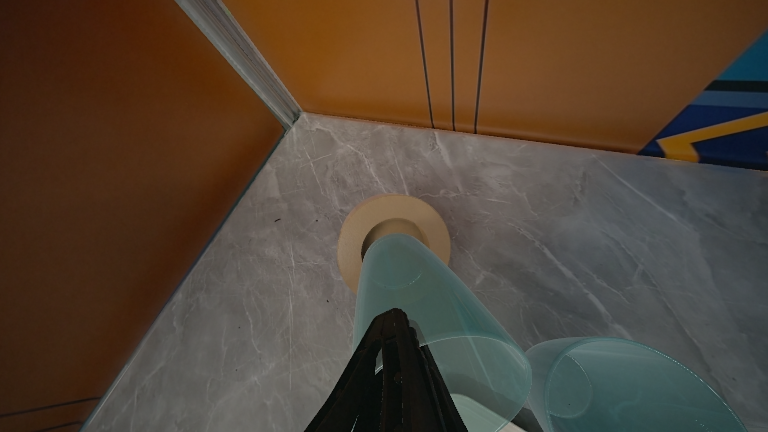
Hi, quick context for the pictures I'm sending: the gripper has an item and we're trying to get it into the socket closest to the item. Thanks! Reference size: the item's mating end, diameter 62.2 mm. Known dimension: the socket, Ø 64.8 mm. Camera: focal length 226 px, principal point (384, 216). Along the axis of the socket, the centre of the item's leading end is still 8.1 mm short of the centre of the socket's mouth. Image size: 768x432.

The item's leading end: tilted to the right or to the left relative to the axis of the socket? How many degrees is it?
right, 1 degree
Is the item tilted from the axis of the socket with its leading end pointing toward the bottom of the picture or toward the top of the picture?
up
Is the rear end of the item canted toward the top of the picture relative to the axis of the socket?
no
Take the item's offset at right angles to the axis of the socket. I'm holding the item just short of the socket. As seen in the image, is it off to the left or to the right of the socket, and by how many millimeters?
To the left, 3 mm
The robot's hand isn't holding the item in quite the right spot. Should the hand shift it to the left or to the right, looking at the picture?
It should shift it to the right.
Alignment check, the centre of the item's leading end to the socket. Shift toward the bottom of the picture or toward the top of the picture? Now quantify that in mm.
up, 5 mm
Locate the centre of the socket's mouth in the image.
(396, 252)
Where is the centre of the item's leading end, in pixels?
(395, 261)
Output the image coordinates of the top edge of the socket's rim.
(396, 217)
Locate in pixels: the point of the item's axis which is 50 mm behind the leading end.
(408, 299)
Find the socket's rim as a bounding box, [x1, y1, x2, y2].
[361, 218, 429, 285]
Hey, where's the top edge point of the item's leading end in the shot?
(396, 232)
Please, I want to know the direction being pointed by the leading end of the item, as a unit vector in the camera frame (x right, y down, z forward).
[-0.14, -0.35, 0.93]
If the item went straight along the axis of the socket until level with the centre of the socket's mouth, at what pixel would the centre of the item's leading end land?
(393, 258)
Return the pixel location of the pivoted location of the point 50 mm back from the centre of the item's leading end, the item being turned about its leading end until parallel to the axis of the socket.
(409, 285)
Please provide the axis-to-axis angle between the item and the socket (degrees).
12 degrees
